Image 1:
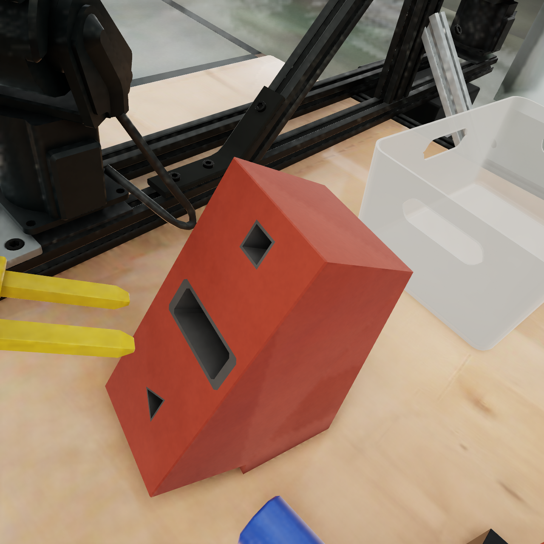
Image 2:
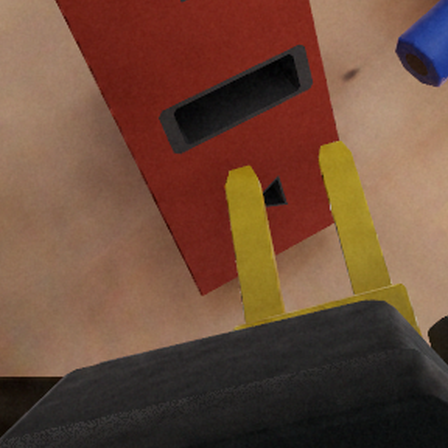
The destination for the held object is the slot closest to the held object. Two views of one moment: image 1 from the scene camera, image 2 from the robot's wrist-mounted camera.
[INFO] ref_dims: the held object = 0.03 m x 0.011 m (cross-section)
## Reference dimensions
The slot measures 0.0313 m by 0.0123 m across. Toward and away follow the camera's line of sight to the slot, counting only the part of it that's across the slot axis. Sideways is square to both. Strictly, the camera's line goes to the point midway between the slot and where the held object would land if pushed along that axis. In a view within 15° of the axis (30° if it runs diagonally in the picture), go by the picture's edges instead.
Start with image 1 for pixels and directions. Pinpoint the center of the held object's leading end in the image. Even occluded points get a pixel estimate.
[131, 320]
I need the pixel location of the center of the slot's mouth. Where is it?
[199, 331]
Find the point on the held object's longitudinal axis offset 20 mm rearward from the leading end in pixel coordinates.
[54, 312]
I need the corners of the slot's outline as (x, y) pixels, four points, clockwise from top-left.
[187, 286], [230, 355], [212, 381], [172, 311]
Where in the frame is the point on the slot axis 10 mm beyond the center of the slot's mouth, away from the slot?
[174, 333]
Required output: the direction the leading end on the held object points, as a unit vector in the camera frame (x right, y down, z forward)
[0.87, 0.15, 0.47]
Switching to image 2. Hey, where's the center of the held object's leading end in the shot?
[285, 156]
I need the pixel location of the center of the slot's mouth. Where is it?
[239, 99]
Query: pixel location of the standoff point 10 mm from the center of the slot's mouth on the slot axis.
[257, 124]
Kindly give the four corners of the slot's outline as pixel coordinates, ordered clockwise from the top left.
[172, 111], [292, 52], [301, 88], [186, 146]
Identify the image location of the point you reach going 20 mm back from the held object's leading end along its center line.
[305, 246]
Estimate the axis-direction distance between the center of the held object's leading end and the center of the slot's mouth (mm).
27.3
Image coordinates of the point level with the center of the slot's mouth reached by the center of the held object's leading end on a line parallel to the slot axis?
[232, 82]
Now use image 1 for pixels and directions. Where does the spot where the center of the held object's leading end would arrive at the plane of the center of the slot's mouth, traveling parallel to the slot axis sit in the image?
[207, 318]
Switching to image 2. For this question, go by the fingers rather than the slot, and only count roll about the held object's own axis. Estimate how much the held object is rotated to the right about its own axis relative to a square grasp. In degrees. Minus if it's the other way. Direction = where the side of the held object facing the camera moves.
-1
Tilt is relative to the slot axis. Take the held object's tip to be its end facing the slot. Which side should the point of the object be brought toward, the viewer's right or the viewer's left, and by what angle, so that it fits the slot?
The viewer's left, 19°
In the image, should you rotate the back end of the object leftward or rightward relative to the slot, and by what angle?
Rightward, 19°
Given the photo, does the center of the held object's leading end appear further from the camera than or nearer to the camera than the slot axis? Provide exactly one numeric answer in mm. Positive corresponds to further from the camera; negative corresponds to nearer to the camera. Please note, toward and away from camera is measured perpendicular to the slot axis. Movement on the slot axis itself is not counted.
-5.8
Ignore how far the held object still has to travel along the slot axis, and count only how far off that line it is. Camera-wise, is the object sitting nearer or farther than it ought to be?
nearer
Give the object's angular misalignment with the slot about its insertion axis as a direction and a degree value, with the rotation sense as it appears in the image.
anticlockwise 3 deg
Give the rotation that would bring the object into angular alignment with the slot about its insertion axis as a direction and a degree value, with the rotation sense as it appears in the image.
clockwise 3 deg
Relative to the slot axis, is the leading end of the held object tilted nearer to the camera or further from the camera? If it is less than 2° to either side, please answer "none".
nearer
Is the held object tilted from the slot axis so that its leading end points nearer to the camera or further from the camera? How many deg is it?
4° nearer
